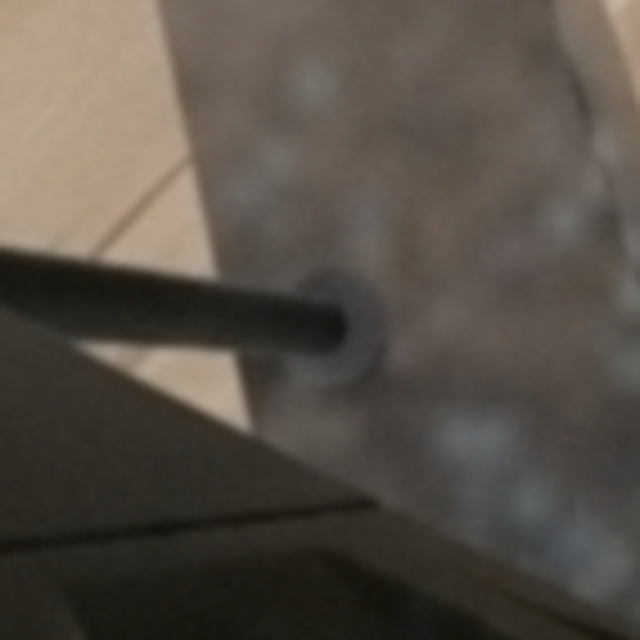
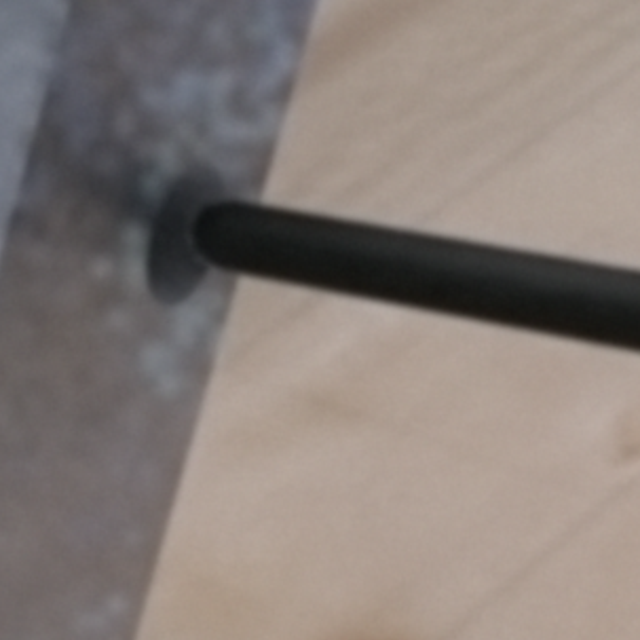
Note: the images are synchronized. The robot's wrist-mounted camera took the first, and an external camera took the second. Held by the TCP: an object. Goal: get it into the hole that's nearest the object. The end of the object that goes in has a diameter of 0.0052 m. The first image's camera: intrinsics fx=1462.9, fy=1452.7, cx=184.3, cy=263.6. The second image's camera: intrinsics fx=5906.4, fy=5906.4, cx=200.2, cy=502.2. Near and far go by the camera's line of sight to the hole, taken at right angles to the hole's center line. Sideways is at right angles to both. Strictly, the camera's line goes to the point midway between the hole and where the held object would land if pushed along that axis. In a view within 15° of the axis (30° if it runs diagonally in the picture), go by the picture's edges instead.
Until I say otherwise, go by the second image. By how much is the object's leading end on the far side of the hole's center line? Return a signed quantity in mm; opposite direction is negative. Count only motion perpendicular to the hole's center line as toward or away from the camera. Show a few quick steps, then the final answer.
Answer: The second image: leading end at [194, 229], hole at [186, 235]
The first image: leading end at [334, 328], hole at [333, 325]
Let g be the gap along the axis, d the offset away from the second image's camera, and s the offset downward in the second image
s ≈ -0.5 mm
In the second image it looks 0.4 mm out along the axis: 0.89 g + 0.45 d = 0.4
In the first image it looks 0.2 mm across the axis (down is positive): 0.63 d - 0.77 s = 0.2
Solving: g = 0.6 mm, d = -0.3 mm
Answer: -0.3
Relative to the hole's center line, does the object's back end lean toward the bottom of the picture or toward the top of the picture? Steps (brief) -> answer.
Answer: Leading end at [194, 229]
30 mm back along its center line: [620, 307]
If it were straight, that would be at [588, 357]
The difference has a component of 57.6 px toward the top of the picture
At about 15.44 px/mm, that's 57.6 / 15.44 = 3.7 mm
Its back end leans asin(3.7 / 30) = 7° that way, so its leading end points toward the bottom of the picture
Answer: Up
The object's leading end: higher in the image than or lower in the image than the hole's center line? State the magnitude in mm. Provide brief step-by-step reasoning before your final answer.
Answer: Leading end at [194, 229], hole at [186, 235]
Gap along the axis ≈ 0.6 mm
Pushed straight in, it lands at [186, 226]
Its miss has a component of 7.9 px toward the top of the picture
Scale that way ≈ 14.97 px/mm
Offset = 7.9 / 14.97 = 0.5 mm
Answer: Higher, 0.5 mm
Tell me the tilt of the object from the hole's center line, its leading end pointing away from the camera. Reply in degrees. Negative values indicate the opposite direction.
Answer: -7
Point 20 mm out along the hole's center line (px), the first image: [221, 268]
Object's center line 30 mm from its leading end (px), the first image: [115, 306]
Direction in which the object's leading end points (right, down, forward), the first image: [0.56, 0.09, 0.82]
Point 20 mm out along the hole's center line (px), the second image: [446, 319]
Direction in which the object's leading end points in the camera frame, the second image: [-0.93, -0.18, 0.33]
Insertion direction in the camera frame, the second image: [-0.85, -0.30, 0.44]
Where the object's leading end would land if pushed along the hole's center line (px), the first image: [337, 330]
